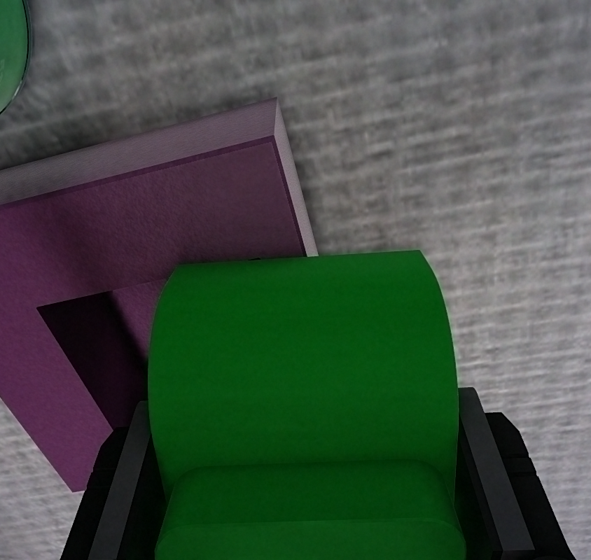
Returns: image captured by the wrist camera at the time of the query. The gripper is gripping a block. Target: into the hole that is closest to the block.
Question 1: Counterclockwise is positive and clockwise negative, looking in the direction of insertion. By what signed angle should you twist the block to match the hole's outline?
+10°
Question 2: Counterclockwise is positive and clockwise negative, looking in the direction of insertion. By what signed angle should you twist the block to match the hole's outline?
+10°
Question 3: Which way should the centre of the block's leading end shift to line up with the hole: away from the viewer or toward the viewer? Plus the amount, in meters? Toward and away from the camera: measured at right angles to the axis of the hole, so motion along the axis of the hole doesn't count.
Away, 0.0130 m
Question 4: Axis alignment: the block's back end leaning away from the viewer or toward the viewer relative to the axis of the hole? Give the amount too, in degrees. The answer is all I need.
Toward, 10°
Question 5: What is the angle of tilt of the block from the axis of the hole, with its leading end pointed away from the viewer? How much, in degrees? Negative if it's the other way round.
10
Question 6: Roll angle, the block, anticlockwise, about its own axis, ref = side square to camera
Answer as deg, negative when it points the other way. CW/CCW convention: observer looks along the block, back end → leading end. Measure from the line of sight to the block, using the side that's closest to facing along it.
4
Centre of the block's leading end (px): [304, 358]
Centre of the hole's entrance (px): [184, 367]
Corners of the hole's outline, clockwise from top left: [35, 307], [260, 257], [313, 419], [126, 452]
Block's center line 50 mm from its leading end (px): [304, 503]
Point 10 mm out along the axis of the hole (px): [178, 392]
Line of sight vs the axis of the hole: 43°
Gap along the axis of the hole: 0.0058 m
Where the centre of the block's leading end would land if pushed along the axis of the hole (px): [304, 344]
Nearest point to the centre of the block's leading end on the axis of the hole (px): [181, 381]
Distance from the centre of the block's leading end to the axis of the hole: 0.0352 m
